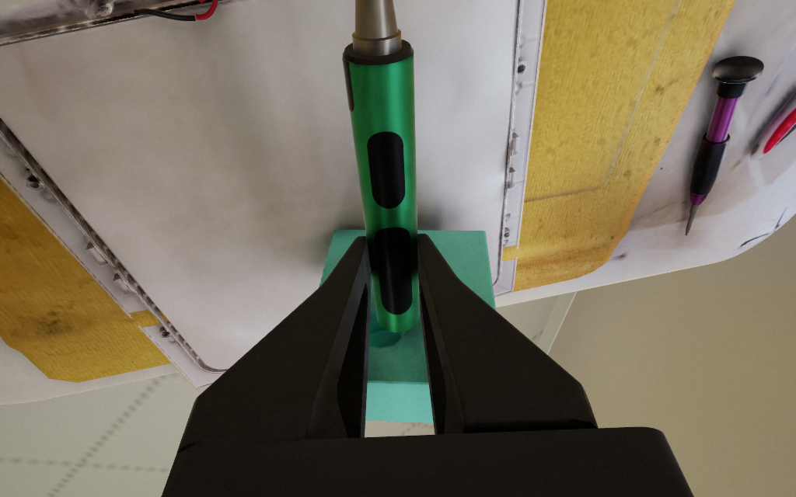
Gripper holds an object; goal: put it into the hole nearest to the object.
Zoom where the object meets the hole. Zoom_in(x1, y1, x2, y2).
zoom_in(290, 190, 540, 440)
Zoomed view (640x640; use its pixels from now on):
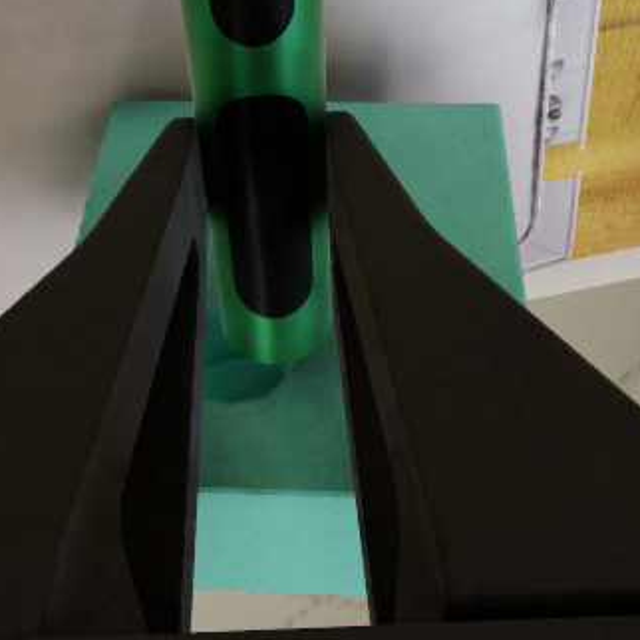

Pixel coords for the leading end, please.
[276, 322]

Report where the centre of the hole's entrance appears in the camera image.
[232, 349]

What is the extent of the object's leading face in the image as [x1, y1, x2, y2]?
[222, 280, 331, 367]

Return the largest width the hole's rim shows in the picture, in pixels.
125 px

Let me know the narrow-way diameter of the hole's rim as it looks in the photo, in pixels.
102 px

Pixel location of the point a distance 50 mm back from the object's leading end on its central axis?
[256, 53]

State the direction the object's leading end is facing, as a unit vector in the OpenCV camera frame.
[0.05, 0.73, 0.68]

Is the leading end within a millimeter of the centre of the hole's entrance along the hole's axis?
No

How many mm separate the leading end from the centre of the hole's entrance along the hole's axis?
8.9 mm

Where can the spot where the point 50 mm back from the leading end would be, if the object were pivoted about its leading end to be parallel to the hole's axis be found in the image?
[258, 55]

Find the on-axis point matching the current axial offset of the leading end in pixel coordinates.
[228, 313]

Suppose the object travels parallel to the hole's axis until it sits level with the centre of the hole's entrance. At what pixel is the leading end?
[279, 358]

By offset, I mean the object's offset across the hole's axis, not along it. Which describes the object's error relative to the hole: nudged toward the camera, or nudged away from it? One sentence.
It's nudged toward the camera.

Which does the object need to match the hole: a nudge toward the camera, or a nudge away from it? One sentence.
It needs a nudge away from the camera.
